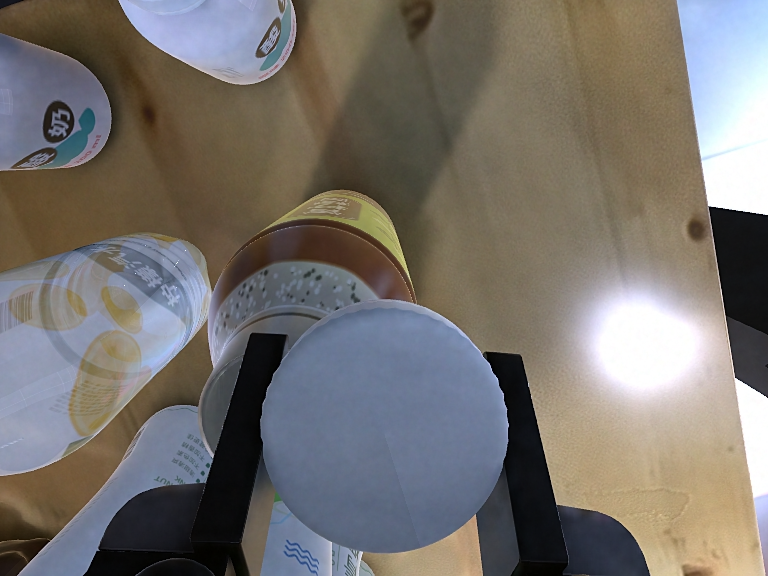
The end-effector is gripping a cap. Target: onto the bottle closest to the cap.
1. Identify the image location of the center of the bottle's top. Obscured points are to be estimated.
(281, 421)
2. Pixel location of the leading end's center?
(383, 405)
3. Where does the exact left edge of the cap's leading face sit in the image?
(277, 388)
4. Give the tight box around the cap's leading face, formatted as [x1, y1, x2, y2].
[276, 299, 490, 510]
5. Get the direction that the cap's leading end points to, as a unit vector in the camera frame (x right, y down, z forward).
[-0.01, -0.05, 1.00]
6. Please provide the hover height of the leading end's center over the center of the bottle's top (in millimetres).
5.3 mm
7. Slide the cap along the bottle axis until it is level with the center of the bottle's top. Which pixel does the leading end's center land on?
(383, 392)
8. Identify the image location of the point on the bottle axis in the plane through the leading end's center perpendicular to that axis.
(275, 435)
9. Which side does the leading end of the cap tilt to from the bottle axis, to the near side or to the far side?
Far side
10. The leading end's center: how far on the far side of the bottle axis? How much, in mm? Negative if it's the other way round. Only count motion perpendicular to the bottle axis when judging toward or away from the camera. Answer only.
-9.2
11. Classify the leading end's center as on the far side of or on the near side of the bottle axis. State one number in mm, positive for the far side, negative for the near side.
-9.2
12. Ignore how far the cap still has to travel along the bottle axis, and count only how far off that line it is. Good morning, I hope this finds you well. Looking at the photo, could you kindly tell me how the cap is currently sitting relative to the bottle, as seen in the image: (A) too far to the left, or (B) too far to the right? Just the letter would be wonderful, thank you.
B
